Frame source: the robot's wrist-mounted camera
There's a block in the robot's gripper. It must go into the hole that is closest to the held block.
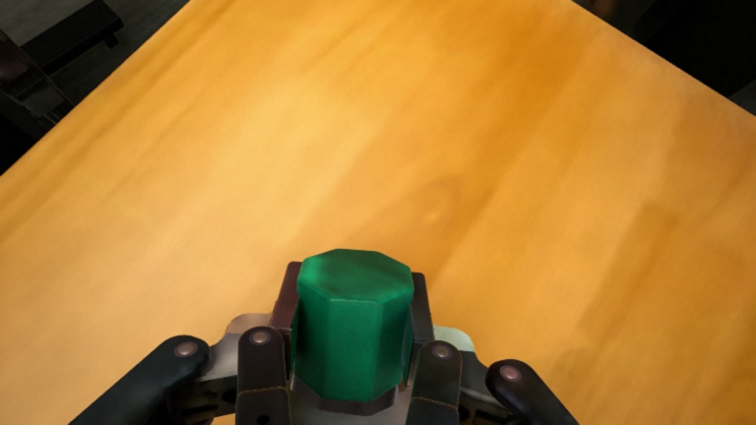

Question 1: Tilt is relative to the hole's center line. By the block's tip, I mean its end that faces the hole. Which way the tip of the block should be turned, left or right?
It should be turned to the left.
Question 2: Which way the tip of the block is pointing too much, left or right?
It points too much to the right.
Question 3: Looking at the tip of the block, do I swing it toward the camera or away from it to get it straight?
Toward
